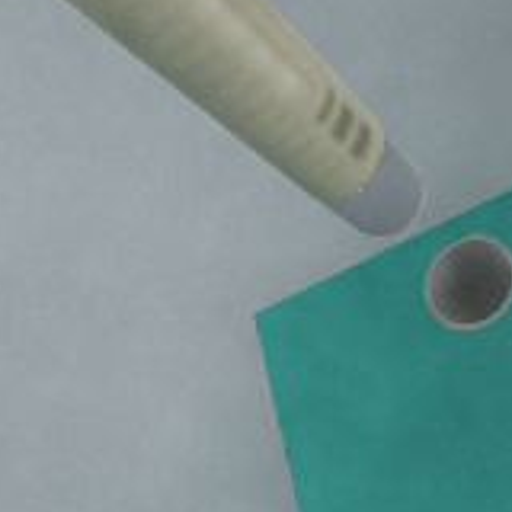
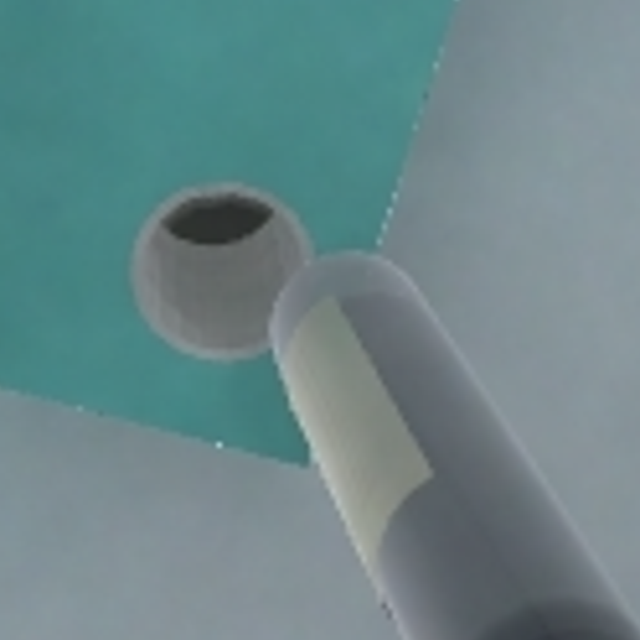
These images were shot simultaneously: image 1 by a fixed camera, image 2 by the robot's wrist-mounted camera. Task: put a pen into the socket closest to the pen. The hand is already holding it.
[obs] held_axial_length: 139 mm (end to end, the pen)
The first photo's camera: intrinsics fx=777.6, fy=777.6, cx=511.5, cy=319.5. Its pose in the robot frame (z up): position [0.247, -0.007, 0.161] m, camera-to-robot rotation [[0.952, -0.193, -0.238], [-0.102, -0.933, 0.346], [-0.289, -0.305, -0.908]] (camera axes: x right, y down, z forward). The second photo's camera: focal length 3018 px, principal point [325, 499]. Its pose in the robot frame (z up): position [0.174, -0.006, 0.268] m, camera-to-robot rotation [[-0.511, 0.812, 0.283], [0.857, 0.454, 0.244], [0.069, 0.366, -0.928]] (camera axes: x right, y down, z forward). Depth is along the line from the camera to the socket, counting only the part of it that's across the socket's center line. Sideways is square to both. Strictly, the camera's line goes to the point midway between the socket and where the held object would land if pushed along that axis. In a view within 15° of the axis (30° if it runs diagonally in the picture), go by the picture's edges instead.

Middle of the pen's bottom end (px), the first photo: [394, 206]
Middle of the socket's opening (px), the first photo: [469, 281]
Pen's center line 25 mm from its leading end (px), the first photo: [243, 65]
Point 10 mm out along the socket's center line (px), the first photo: [438, 249]
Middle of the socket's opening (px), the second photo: [225, 271]
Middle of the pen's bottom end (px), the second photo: [341, 316]
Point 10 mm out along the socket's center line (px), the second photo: [231, 319]
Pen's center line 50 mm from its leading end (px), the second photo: [506, 609]
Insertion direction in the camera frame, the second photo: [-0.07, -0.37, 0.93]
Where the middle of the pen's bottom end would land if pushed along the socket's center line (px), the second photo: [327, 259]
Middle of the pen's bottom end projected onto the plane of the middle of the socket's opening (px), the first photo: [435, 248]
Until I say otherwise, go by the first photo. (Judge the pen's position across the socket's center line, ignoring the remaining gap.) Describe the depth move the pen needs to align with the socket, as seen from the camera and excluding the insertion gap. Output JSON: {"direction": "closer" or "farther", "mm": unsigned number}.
{"direction": "closer", "mm": 7}
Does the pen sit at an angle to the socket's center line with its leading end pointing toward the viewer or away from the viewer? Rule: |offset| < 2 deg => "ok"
Toward
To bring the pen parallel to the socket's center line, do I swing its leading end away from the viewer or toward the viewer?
Away
